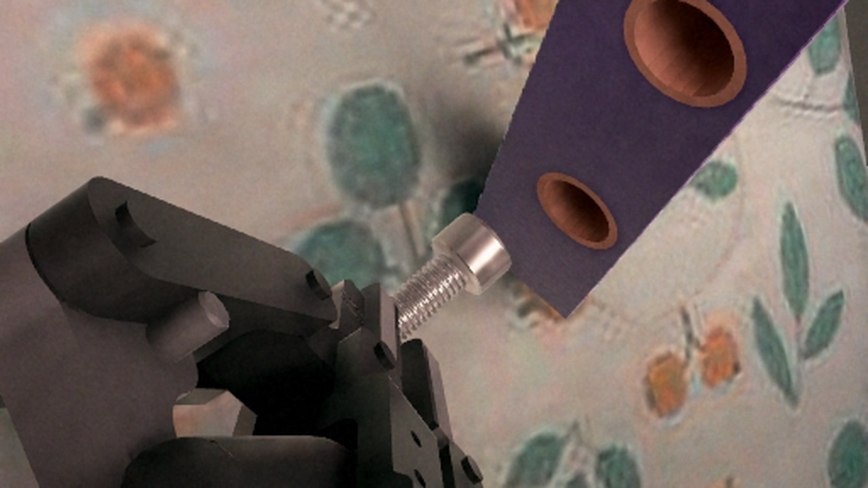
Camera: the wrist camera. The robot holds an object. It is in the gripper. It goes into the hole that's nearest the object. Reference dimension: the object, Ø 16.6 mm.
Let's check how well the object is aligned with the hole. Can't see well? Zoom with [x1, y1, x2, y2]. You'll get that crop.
[270, 10, 720, 460]
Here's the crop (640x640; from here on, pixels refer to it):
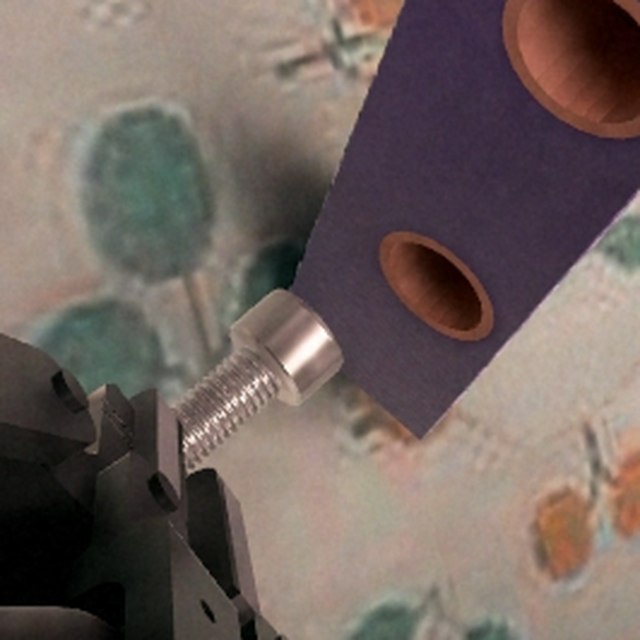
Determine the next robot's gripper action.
Tilt the object's back end 4.2° to the right and 5.6° nearer to the camera, pivoting on its leading end. Shift the object 10.6 mm to the right and 13.0 mm further from the camera. Then slide it straight in.
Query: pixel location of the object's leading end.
(309, 327)
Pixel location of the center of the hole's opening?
(434, 287)
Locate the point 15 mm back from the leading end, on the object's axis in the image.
(241, 386)
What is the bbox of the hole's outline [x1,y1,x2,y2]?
[389, 241, 482, 330]
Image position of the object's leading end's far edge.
(299, 339)
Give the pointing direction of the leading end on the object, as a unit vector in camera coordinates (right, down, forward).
[0.74, -0.62, 0.27]
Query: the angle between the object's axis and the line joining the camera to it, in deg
71.6°
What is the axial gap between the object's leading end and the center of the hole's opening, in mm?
28.8 mm
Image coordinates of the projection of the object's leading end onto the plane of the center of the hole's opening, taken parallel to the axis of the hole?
(417, 218)
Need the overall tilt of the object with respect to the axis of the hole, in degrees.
7.0°
